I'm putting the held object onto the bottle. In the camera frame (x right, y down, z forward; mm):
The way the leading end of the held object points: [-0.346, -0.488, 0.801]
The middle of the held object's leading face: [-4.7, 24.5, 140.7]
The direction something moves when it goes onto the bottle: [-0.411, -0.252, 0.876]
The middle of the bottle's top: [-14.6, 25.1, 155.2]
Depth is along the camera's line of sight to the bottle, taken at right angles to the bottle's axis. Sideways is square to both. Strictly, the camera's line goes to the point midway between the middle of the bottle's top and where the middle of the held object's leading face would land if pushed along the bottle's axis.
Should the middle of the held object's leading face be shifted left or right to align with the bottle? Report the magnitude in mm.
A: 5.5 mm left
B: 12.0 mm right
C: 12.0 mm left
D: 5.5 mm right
A

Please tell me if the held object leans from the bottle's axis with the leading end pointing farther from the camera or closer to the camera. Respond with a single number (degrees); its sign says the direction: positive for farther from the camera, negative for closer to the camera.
-10

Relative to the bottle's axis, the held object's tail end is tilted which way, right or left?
left

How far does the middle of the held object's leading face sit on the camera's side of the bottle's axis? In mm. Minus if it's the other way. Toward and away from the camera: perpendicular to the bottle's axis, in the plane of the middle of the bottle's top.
1.8
